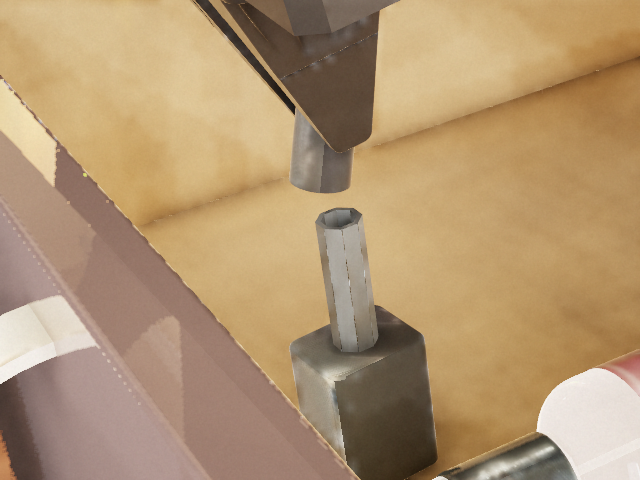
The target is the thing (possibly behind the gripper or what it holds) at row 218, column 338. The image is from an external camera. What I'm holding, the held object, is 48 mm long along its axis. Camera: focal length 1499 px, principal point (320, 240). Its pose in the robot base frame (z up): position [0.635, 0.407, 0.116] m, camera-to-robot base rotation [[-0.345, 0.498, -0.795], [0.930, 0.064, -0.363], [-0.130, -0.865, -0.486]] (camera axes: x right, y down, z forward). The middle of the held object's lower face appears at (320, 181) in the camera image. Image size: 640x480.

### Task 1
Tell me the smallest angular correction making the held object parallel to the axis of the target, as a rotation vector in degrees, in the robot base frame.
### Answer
[10, 9, 0]

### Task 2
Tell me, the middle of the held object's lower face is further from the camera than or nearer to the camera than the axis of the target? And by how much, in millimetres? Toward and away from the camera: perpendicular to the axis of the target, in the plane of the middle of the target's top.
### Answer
Further, 9 mm

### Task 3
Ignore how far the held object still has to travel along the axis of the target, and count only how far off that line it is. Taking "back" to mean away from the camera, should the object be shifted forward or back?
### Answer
forward

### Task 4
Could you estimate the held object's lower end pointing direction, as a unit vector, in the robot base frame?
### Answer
[0.15, -0.17, -0.97]

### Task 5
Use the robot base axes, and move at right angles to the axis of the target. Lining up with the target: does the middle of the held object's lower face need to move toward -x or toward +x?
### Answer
+x

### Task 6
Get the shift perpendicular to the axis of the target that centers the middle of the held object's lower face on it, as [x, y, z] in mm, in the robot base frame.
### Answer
[7.1, 7.0, 0.0]

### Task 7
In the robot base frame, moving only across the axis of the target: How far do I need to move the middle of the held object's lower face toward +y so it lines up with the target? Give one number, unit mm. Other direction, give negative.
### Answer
7

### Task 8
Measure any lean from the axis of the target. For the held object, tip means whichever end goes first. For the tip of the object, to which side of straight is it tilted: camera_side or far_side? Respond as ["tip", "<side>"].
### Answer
["tip", "camera_side"]

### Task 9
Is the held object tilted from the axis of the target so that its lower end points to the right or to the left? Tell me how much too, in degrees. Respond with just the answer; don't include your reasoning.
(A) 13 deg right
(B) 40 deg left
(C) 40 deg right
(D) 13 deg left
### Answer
D

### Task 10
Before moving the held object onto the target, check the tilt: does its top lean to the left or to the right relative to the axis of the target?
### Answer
Right
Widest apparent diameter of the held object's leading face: 63 px
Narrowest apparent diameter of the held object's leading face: 24 px
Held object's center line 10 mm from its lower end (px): (323, 147)
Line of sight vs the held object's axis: 68 deg
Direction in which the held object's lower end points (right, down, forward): [-0.09, 0.91, 0.41]
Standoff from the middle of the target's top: 7 mm
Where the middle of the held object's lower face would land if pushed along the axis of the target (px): (323, 204)
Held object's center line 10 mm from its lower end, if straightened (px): (315, 148)
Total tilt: 13 deg
